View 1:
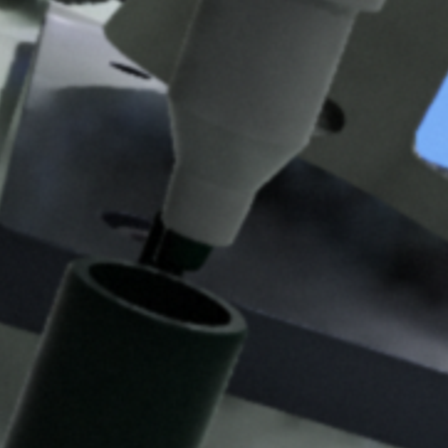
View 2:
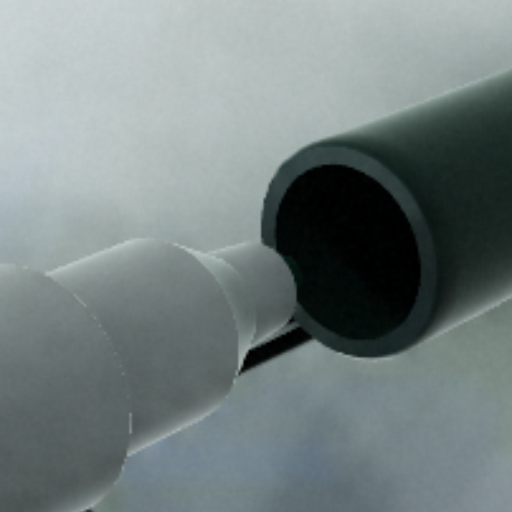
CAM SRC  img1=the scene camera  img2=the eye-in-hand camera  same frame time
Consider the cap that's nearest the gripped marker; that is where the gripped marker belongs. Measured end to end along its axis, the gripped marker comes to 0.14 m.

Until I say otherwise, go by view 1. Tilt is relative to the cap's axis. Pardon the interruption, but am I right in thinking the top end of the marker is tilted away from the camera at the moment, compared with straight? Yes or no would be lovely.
No

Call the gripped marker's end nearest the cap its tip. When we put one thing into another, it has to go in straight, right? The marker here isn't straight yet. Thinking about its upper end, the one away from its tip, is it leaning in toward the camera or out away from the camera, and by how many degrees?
In toward the camera, 5 degrees.

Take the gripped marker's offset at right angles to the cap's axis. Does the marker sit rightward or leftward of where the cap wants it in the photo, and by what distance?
Rightward, 1 mm

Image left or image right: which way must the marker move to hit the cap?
Image left

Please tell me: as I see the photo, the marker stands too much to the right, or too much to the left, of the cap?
Too much to the right

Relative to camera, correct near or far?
Near
